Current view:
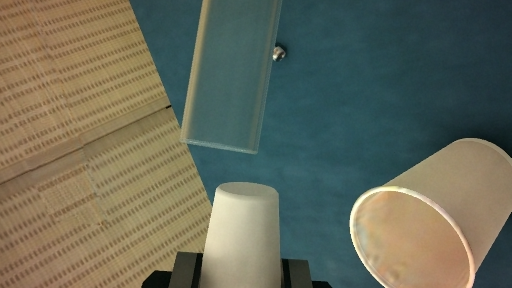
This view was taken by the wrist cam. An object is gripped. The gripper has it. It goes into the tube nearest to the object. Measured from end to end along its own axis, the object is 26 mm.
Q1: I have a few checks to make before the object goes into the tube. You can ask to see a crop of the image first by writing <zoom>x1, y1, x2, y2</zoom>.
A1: <zoom>140, 8, 420, 288</zoom>
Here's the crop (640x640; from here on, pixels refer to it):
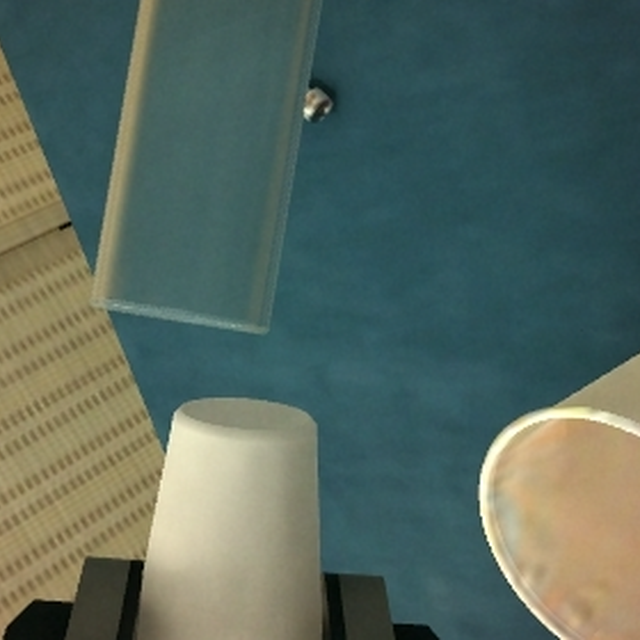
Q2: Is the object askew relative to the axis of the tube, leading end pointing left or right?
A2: Left
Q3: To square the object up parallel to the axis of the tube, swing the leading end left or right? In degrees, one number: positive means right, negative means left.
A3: 5
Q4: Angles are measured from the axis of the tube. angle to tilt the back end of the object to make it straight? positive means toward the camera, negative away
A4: +10°
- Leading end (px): (245,413)
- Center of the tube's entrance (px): (178,320)
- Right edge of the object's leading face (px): (318,419)
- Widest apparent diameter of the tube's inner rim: 160 px
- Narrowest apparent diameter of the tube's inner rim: 1 px
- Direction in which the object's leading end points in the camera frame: [0.08, -0.98, -0.16]
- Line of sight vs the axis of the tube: 90°
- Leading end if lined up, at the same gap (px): (166,393)
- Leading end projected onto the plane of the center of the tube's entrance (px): (258,333)
